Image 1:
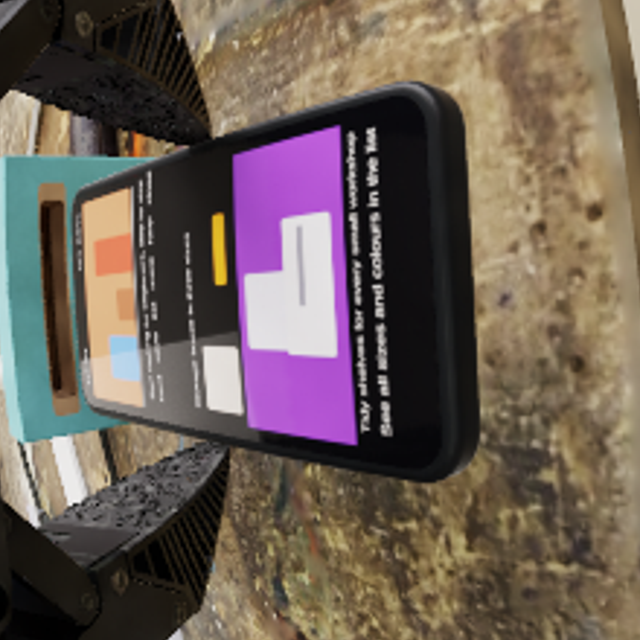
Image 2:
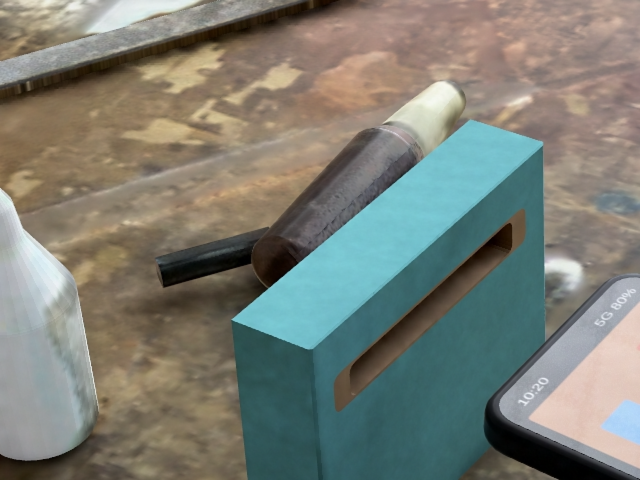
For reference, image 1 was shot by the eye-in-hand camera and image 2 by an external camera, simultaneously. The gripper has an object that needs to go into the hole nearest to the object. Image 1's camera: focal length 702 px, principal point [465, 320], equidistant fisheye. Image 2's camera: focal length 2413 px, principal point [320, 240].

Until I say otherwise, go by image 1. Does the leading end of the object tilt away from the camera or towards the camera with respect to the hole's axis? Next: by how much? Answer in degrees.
Towards, 5°
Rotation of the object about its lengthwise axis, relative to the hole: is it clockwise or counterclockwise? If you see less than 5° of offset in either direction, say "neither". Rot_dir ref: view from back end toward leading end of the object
neither
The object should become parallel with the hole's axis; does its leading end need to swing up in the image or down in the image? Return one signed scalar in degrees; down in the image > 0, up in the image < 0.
-1
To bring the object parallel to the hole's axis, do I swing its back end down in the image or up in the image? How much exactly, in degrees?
Down, 1°
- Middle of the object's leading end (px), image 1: [84, 300]
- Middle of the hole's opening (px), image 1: [56, 299]
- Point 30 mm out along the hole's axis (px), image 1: [78, 299]
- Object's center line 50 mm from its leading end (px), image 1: [147, 296]
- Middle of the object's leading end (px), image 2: [547, 348]
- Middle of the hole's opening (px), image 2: [434, 305]
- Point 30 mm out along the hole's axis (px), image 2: [525, 338]
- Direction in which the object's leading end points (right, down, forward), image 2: [-0.82, -0.35, 0.45]
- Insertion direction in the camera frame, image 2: [-0.81, -0.29, 0.51]
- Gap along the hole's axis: 37.4 mm
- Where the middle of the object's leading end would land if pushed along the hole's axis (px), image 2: [433, 306]
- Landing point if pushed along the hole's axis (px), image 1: [56, 300]
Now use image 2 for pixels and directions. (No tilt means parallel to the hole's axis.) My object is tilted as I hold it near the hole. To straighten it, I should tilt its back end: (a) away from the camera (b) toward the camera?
b
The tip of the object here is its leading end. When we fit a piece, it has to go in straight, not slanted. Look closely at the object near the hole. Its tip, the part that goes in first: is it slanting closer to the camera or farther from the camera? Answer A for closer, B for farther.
A
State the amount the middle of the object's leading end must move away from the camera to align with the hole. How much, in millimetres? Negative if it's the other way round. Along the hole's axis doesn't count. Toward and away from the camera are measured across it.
0.4
